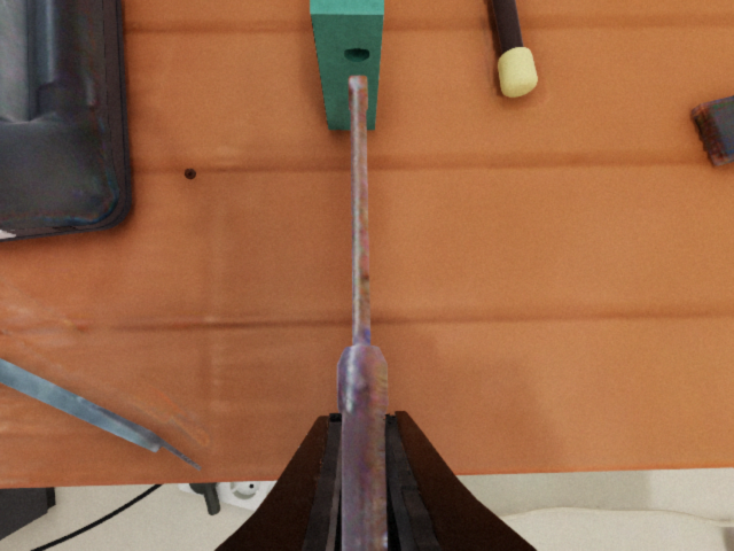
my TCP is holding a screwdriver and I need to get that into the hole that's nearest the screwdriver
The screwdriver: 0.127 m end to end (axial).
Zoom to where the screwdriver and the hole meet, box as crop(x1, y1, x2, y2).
crop(270, 0, 470, 200)
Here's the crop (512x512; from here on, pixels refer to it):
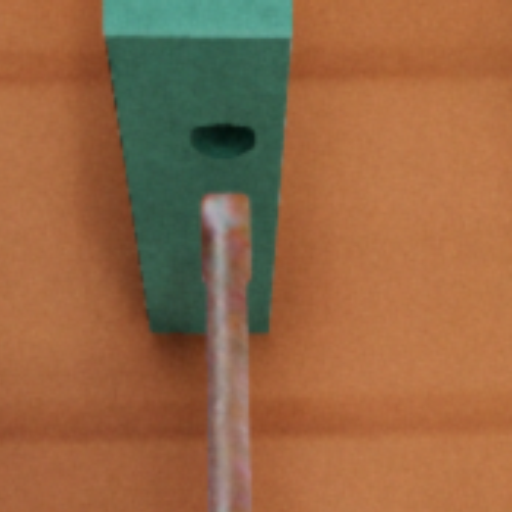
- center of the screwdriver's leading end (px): [225, 199]
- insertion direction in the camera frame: [-0.01, -0.99, 0.13]
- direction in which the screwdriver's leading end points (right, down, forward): [-0.02, -0.97, 0.24]
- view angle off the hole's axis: 55°
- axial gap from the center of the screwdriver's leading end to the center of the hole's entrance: 8 mm
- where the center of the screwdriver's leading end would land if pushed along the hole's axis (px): [225, 133]
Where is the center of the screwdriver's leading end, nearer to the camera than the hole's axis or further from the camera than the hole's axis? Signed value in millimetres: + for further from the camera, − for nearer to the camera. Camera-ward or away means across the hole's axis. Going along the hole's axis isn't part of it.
-2
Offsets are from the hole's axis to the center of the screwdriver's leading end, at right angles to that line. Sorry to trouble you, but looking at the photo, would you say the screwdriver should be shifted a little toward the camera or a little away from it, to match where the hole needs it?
away
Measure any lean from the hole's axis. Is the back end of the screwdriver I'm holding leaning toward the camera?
Yes.
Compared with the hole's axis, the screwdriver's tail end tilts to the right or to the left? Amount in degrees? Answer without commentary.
1° right
